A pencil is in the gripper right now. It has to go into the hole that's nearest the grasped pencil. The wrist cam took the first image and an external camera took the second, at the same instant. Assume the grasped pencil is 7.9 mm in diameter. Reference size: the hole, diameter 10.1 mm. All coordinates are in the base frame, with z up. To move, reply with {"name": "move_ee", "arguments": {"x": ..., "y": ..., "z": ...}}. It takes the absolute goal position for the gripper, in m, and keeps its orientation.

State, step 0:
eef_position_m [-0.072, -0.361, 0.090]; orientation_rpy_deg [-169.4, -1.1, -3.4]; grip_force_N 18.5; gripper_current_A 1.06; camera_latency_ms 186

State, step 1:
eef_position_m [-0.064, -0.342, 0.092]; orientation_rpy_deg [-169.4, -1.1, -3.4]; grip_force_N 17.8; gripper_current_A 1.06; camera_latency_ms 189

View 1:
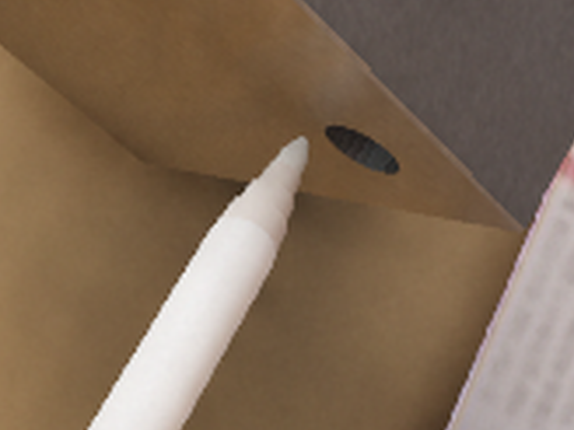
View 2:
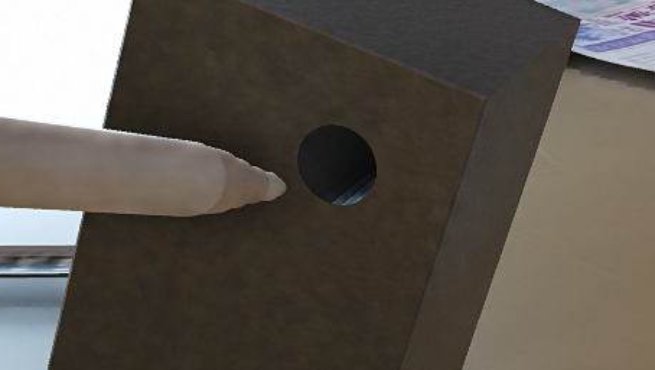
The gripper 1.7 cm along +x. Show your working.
Now at [-0.064, -0.342, 0.092]
Move by [0.017, 0.000, 0.000]
x: -0.064 + 0.017 = -0.047
y: -0.342 + 0.000 = -0.342
z: 0.092 + 0.000 = 0.092
Answer: {"name": "move_ee", "arguments": {"x": -0.047, "y": -0.342, "z": 0.092}}
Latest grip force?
17.8 N
